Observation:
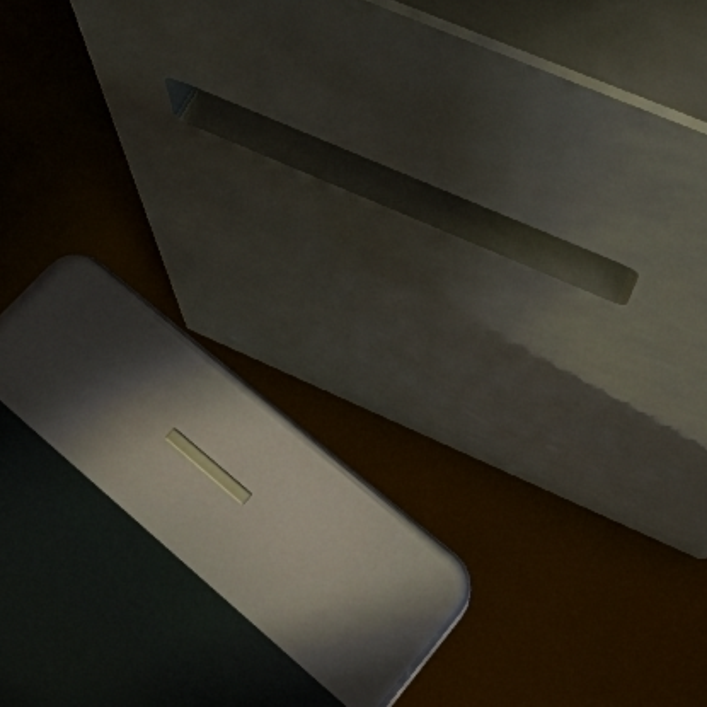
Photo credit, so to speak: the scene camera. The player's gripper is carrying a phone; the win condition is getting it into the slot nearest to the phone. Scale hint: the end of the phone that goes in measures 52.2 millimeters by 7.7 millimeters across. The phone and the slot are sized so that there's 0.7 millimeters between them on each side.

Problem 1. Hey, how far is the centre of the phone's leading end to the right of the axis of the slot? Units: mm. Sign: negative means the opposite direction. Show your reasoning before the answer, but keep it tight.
Leading end at [276, 408], slot at [393, 190]
Gap along the axis ≈ 26.3 mm
Pushed straight in, it lands at [391, 190]
Its miss has a component of 1.2 px to the left
Scale that way ≈ 9.55 px/mm
Offset = 1.2 / 9.55 = 0.1 mm
So: -0.1

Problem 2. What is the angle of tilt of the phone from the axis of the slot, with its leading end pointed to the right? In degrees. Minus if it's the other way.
14

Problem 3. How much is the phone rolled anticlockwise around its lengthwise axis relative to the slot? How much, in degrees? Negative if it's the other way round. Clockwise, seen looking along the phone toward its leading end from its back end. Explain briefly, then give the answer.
Across its leading end, its midline runs from [93, 253] to [480, 579]
Matched to the slot, that would run from [92, 253] to [480, 579]
So it's rolled about 0°
So: 0

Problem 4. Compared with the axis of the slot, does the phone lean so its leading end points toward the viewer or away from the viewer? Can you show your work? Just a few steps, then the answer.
If it were straight, the phone would be seen about 76° from end-on
It's seen about 84° from end-on
Its back end leans 84 - 76 = 8° away from the viewer, so its leading end points toward the viewer
So: Toward
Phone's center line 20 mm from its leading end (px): [131, 572]
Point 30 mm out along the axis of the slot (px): [259, 442]
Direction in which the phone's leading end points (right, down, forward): [0.64, -0.72, 0.28]
